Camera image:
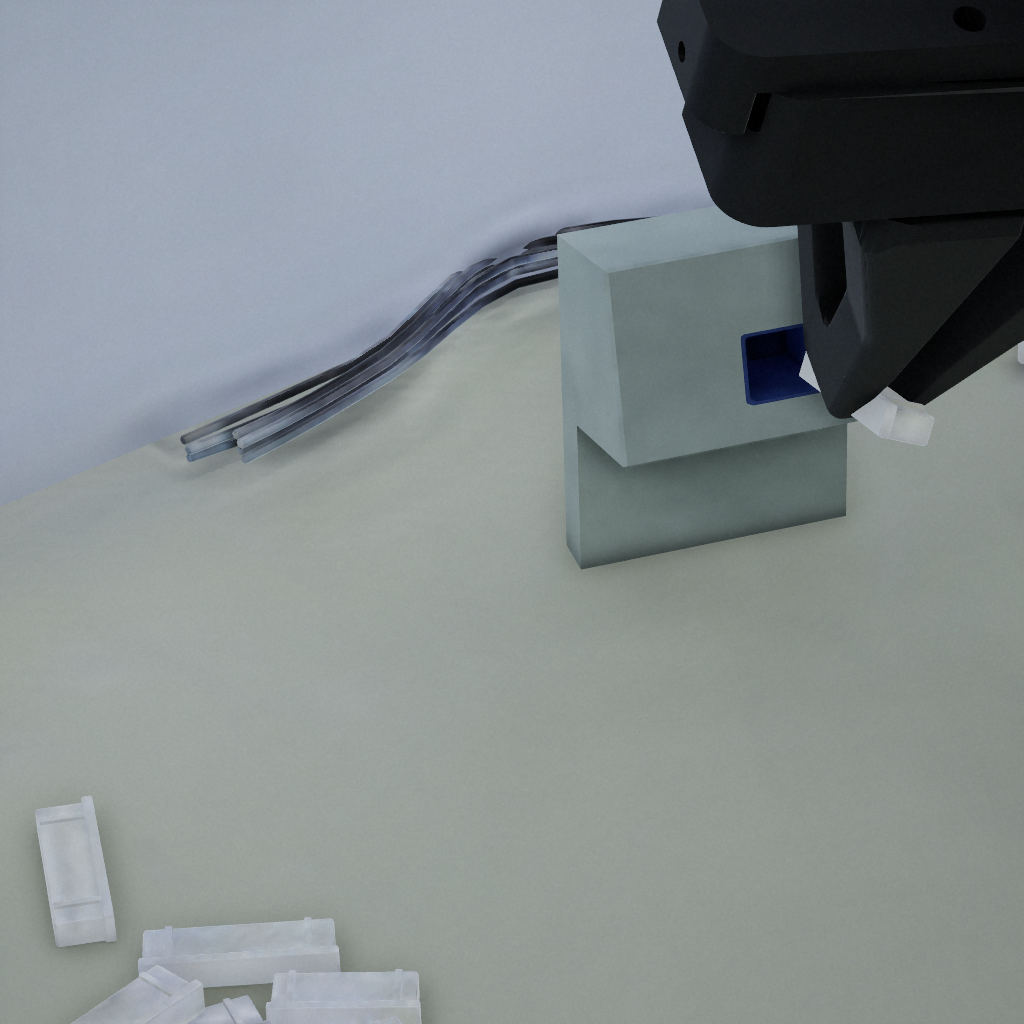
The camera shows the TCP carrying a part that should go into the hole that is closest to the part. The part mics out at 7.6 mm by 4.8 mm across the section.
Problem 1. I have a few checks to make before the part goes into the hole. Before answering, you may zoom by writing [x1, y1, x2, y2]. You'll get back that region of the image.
[700, 240, 980, 520]
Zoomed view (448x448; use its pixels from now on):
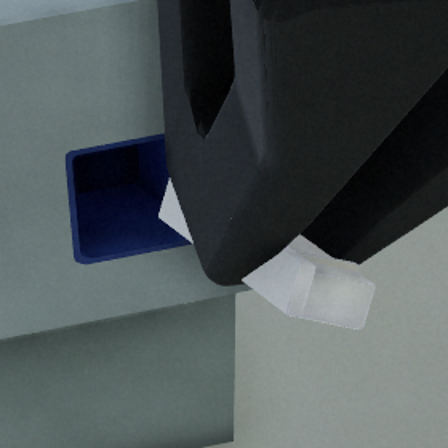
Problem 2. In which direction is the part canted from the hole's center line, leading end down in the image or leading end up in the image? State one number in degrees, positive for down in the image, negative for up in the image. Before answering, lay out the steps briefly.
Leading end at (202, 200)
30 mm back along its center line: (329, 294)
If it were straight, that would be at (329, 292)
The difference has a component of 2.3 px down in the image
At about 11.43 px/mm, that's 2.3 / 11.43 = 0.2 mm
Its back end leans asin(0.2 / 30) = 0° that way
Answer: 0
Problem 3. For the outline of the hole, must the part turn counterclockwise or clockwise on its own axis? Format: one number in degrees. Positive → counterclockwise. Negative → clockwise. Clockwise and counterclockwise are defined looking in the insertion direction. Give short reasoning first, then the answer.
Across its leading end, its midline runs from (194, 226) to (210, 175)
Matched to the hole, that would run from (204, 226) to (200, 175)
So it's rolled about 22° clockwise
Answer: 22
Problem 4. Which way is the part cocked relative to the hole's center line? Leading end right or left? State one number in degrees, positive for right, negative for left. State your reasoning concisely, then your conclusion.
Leading end at (202, 200)
30 mm back along its center line: (329, 294)
If it were straight, that would be at (329, 292)
The difference has a component of 0.4 px right
At about 11.14 px/mm, that's 0.4 / 11.14 = 0.0 mm
Its back end leans asin(0.0 / 30) = 0° that way
Answer: 0
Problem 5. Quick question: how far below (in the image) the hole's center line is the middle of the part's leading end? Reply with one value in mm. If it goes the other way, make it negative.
-1.2
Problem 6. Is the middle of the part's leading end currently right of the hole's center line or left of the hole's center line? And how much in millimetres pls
Right, 3.0 mm
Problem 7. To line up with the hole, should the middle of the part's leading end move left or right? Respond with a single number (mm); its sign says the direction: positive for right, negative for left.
-3.0
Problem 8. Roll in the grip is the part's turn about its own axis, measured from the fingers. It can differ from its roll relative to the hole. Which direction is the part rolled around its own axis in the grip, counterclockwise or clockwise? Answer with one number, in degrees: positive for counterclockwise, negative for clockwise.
-16
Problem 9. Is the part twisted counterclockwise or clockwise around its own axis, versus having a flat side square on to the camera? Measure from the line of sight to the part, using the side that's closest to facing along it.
Counterclockwise
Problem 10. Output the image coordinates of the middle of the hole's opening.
(142, 195)
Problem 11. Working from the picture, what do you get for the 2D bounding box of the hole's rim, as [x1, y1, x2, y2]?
[71, 131, 212, 260]
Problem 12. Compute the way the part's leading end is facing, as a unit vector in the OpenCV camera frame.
[-0.28, -0.30, 0.91]
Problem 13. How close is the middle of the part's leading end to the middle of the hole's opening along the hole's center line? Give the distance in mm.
7.1 mm
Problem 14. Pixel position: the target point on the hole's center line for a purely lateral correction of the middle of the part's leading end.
(170, 216)
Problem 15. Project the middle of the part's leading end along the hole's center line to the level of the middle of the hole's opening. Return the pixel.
(174, 180)
